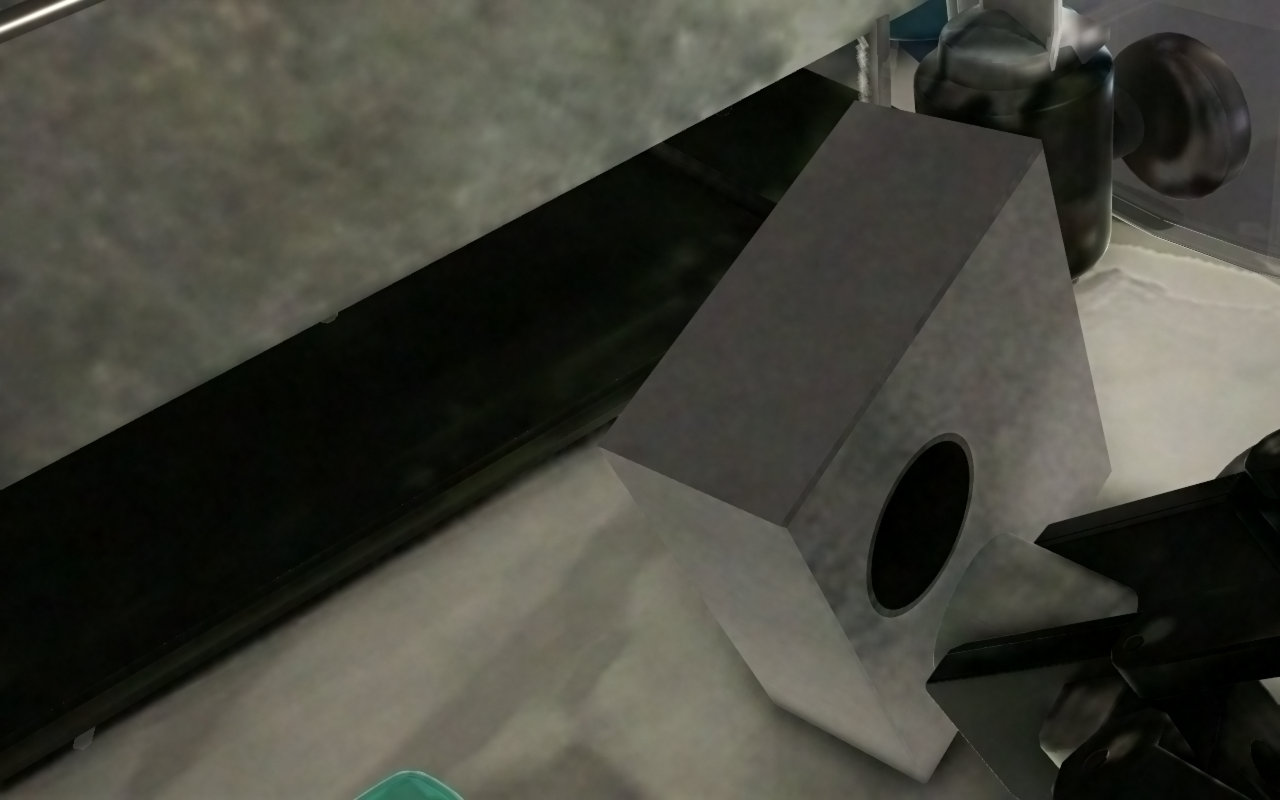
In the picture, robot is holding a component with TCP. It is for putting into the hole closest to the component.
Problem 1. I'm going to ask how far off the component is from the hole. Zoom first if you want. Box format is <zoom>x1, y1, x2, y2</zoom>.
<zoom>750, 310, 1240, 800</zoom>
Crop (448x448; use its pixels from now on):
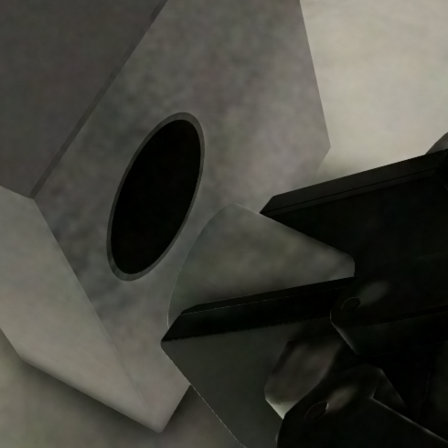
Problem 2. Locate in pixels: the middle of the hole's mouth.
[157, 197]
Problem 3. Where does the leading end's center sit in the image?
[205, 270]
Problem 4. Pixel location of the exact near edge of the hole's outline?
[124, 181]
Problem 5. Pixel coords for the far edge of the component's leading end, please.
[226, 277]
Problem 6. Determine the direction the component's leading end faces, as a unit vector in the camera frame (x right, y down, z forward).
[-0.76, -0.35, 0.54]
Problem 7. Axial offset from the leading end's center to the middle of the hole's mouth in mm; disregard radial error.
5 mm
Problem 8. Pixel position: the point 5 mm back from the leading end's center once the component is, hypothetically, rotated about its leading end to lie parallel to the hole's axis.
[235, 283]
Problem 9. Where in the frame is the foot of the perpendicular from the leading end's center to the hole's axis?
[188, 210]
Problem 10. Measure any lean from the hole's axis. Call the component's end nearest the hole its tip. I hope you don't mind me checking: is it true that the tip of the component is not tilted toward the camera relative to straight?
No
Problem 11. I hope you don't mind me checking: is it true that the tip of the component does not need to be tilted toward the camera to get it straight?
Yes
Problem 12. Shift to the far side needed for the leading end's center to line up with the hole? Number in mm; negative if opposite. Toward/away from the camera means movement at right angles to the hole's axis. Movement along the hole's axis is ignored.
-15
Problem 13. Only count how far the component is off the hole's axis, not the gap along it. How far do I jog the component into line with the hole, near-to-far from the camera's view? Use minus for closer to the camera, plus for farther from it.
-15 mm
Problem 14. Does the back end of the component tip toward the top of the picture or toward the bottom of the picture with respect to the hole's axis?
Down
